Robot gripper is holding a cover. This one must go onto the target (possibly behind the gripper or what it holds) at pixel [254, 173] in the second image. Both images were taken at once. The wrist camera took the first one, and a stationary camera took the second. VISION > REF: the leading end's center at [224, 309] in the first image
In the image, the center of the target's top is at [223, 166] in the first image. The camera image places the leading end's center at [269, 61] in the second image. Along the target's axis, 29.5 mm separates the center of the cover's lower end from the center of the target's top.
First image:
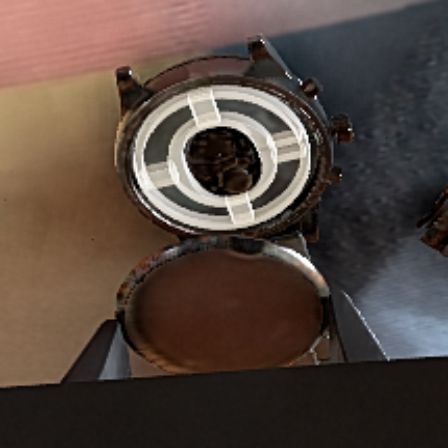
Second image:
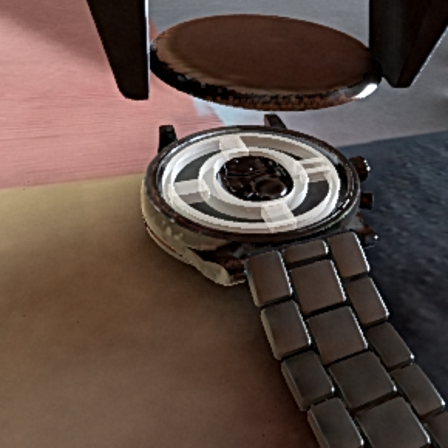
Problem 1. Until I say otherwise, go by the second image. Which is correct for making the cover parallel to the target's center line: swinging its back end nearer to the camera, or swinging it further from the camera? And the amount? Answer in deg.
Further, 1 deg

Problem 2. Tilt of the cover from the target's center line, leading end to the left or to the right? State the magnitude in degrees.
Right, 1 deg

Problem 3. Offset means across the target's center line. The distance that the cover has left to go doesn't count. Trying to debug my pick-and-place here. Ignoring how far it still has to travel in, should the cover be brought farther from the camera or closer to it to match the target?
Farther

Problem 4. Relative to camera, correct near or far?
Far

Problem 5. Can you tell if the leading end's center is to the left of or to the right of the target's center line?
Right
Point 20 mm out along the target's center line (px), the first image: [224, 232]
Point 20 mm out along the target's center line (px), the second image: [261, 87]
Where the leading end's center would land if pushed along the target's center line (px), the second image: [258, 202]
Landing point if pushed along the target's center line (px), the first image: [222, 204]

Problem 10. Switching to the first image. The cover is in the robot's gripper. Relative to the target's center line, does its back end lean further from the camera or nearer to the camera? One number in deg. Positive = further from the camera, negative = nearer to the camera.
1

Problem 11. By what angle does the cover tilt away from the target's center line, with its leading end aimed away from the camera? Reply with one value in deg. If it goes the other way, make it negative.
-1
